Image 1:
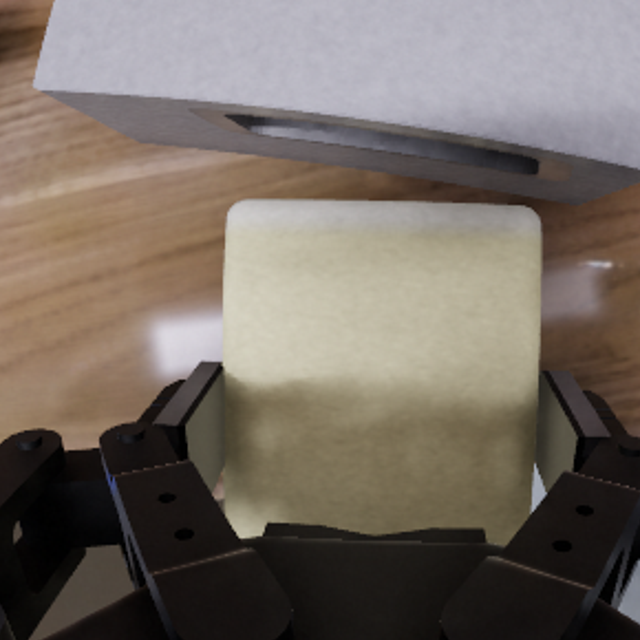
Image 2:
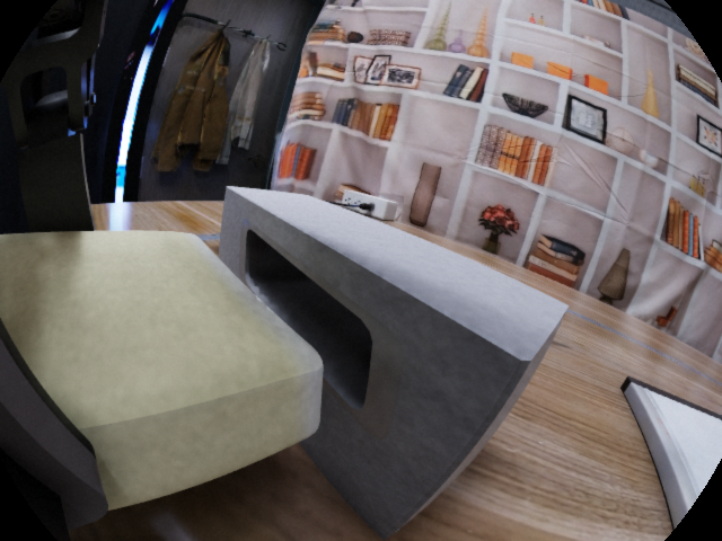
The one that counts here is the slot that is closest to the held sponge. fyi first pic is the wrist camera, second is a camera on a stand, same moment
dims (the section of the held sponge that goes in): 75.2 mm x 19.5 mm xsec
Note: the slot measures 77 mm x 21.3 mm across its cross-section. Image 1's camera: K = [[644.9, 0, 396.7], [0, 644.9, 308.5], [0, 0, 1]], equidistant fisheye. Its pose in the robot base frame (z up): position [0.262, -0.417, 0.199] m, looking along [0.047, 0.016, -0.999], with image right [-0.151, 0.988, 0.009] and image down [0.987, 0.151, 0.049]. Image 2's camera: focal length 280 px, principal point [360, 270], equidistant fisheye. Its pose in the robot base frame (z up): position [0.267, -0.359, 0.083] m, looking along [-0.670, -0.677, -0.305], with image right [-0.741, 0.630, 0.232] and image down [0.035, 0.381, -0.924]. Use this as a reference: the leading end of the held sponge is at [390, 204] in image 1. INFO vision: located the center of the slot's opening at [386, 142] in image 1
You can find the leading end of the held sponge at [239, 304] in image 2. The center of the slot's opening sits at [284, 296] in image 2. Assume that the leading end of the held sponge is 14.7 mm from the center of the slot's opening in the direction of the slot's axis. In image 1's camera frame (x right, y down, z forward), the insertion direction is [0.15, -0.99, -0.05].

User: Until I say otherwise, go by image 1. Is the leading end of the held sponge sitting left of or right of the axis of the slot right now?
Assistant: Right
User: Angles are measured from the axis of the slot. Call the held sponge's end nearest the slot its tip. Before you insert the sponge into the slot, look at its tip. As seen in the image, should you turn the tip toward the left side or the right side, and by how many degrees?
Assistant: The right side, 7 degrees
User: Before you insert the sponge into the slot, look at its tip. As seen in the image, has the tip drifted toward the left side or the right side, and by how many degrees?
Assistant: The left side, 7 degrees
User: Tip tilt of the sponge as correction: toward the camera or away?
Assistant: As correction, the tip should be tilted 4° toward the camera.
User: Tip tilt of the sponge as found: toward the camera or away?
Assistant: As found, the tip is tilted 4° away from the camera.
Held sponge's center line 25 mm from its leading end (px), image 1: [387, 310]
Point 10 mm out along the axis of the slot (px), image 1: [380, 183]
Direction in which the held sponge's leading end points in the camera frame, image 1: [0.02, -1.00, 0.02]
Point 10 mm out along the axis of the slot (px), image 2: [252, 299]
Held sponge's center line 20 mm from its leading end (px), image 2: [164, 311]
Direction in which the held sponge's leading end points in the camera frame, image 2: [0.64, -0.02, 0.77]
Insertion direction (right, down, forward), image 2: [0.74, -0.03, 0.67]
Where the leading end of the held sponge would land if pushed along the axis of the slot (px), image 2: [289, 299]
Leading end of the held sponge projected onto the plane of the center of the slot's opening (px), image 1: [399, 144]
